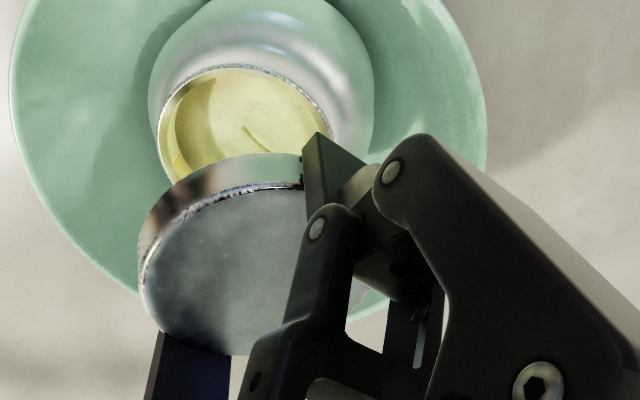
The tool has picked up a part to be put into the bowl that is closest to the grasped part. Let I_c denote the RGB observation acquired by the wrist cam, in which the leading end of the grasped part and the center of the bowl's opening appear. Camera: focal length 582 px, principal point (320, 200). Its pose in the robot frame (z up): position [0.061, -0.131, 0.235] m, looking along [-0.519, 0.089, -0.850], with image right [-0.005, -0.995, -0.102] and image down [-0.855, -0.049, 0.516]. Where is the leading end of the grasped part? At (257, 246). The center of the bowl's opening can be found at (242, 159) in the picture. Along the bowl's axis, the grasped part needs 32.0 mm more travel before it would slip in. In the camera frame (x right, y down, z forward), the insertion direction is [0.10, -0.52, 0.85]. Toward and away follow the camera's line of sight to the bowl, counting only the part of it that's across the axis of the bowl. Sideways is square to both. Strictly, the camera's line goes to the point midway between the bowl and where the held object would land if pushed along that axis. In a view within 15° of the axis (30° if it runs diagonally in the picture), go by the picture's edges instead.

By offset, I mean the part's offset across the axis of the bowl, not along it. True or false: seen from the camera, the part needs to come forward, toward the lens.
True

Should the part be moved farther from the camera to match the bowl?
No

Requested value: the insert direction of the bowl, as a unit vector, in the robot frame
[0.00, 0.00, -1.00]

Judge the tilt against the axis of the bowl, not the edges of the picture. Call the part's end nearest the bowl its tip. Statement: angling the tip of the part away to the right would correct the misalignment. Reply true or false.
true

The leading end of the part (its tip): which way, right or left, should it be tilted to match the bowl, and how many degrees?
Right, 21°

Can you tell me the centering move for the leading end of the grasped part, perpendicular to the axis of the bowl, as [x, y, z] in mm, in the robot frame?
[10.3, 10.5, 0.0]

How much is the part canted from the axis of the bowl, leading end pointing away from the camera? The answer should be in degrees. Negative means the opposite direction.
0

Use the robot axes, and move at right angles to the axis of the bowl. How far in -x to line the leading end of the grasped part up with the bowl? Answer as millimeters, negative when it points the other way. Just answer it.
-10
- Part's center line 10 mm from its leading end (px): (263, 272)
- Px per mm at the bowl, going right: 3.2
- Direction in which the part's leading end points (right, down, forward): [-0.24, -0.62, 0.75]
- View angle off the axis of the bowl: 30°
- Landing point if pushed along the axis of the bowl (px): (276, 188)
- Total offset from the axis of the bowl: 15 mm
